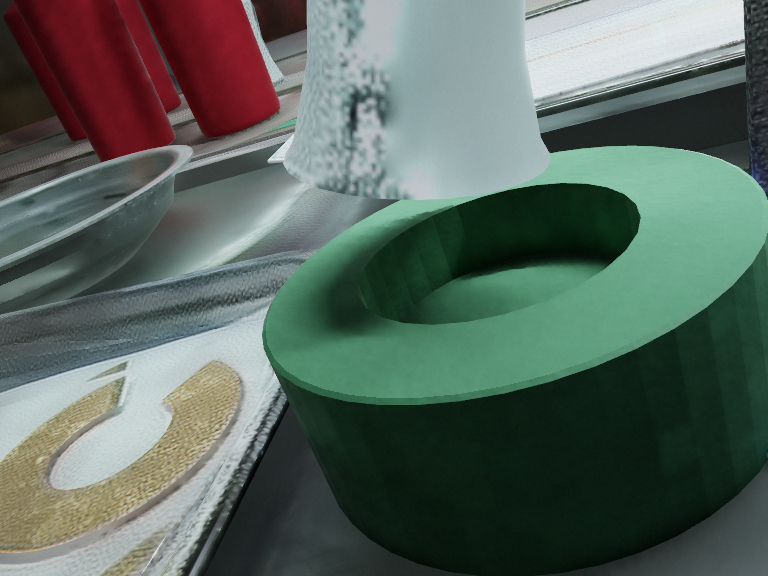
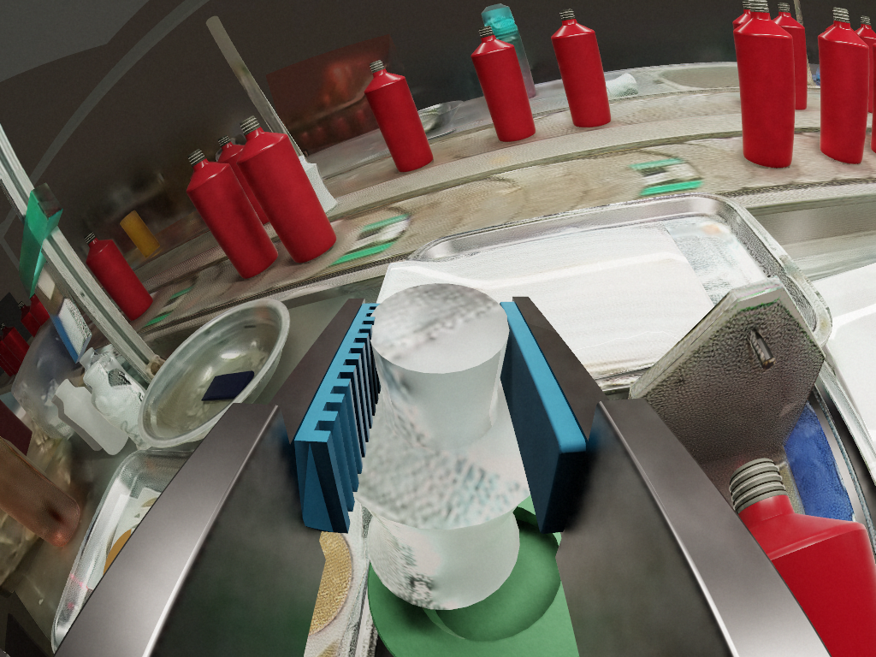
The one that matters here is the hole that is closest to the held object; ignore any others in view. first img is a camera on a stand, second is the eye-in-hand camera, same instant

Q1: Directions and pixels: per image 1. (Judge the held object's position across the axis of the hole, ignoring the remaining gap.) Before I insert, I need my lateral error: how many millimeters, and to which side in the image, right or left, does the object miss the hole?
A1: 10 mm, left
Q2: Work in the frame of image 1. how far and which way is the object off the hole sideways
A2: 10 mm left
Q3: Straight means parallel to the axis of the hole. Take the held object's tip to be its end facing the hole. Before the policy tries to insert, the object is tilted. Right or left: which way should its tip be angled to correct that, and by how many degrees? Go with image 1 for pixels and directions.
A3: Right, 17.5 degrees
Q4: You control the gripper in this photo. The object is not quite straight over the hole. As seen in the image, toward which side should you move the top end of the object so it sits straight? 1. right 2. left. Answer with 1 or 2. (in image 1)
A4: 2
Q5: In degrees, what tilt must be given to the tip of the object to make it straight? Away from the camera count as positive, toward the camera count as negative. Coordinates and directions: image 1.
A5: -1.7°
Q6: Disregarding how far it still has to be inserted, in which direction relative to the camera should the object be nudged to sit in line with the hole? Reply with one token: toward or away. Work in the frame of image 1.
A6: toward
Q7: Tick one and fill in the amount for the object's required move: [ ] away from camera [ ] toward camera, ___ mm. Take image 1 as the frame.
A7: Toward camera, 11 mm
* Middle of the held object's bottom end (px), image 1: [415, 153]
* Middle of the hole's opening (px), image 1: [491, 245]
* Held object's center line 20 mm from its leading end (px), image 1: [415, 65]
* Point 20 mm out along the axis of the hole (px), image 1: [467, 165]
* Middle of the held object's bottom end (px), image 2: [443, 537]
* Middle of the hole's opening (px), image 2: [485, 569]
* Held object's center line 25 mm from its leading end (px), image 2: [442, 512]
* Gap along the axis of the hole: 23 mm
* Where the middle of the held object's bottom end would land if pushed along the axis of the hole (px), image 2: [459, 552]
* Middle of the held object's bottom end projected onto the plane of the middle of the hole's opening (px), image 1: [444, 241]
